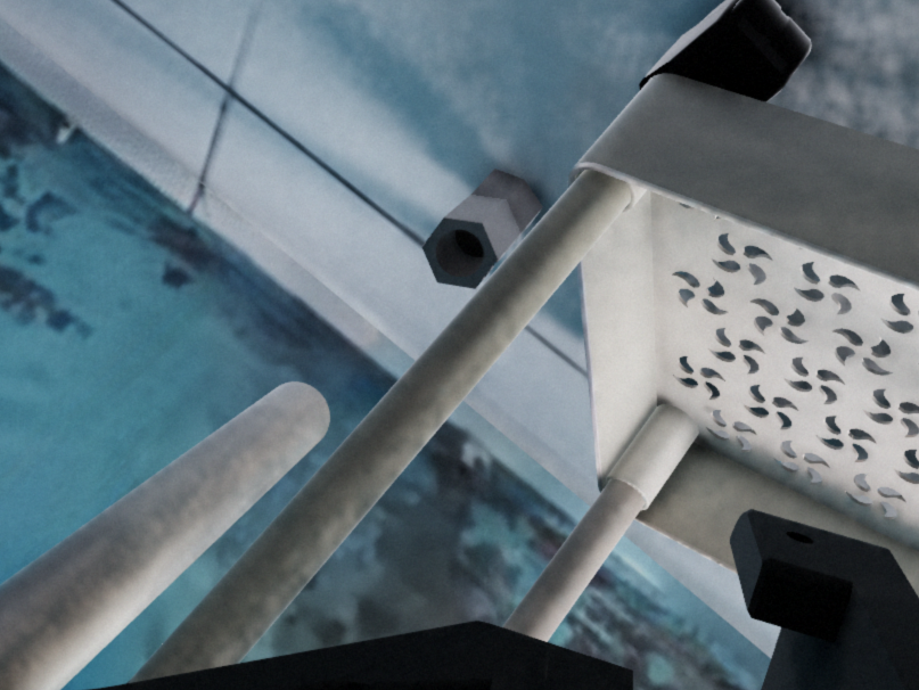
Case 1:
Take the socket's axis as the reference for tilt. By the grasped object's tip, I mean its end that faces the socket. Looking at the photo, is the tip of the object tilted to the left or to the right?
To the left.
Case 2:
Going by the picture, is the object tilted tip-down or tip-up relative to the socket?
tip-down
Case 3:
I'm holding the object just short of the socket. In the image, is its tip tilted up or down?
Down
